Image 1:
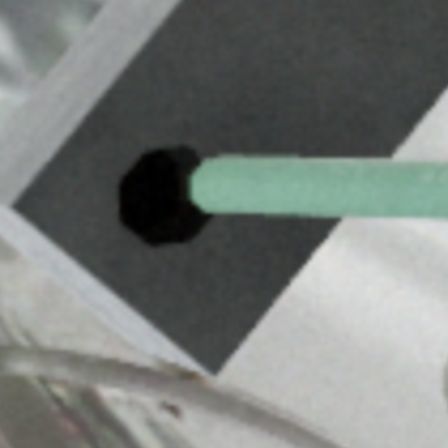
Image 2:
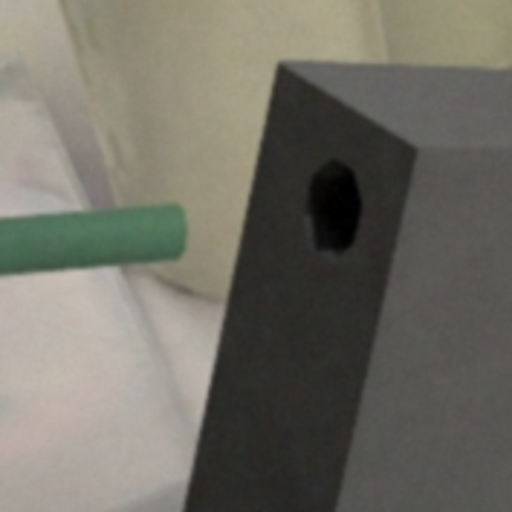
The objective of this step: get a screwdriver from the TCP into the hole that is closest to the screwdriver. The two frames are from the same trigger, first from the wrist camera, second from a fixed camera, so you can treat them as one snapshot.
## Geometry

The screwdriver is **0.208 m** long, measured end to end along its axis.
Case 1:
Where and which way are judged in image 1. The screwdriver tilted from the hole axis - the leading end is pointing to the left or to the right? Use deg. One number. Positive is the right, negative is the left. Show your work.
Leading end at (215, 183)
30 mm back along its center line: (346, 188)
If it were straight, that would be at (295, 193)
The difference has a component of 52.4 px to the right
At about 11.94 px/mm, that's 52.4 / 11.94 = 4.4 mm
Its back end leans asin(4.4 / 30) = 8° that way, so its leading end points to the left
Answer: -8

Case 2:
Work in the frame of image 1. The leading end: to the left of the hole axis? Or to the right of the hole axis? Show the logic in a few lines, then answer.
Leading end at (215, 183), hole at (169, 194)
Gap along the axis ≈ 16.9 mm
Pushed straight in, it lands at (176, 177)
Its miss has a component of 7.2 px to the right
Scale that way ≈ 10.34 px/mm
Offset = 7.2 / 10.34 = 0.7 mm
Answer: Right

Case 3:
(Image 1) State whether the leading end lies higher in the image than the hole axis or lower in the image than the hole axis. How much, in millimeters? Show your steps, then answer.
Leading end at (215, 183), hole at (169, 194)
Gap along the axis ≈ 16.9 mm
Pushed straight in, it lands at (176, 177)
Its miss has a component of 16.8 px toward the top of the picture
Scale that way ≈ 10.55 px/mm
Offset = 16.8 / 10.55 = 1.6 mm
Answer: 1.6 mm higher
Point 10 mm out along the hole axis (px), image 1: (191, 198)
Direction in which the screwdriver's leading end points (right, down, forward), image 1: [-0.37, -0.02, 0.93]
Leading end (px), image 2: (179, 232)
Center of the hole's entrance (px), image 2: (332, 211)
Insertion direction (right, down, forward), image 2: [0.75, 0.03, 0.67]
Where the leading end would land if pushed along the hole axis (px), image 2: (331, 229)

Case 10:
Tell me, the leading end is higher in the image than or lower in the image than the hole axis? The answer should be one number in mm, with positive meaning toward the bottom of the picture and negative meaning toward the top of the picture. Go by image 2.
1.7

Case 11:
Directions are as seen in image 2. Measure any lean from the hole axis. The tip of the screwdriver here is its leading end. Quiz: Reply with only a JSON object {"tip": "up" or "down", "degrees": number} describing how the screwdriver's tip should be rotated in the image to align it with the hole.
{"tip": "down", "degrees": 3}

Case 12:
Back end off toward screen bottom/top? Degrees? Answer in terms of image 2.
Toward screen bottom, 3°

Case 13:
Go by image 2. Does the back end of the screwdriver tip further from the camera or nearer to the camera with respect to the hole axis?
Further

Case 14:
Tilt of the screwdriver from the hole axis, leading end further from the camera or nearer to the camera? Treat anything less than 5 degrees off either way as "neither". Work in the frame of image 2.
Nearer

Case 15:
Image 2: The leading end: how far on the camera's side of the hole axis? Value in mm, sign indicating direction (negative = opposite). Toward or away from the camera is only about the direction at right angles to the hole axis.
-0.2
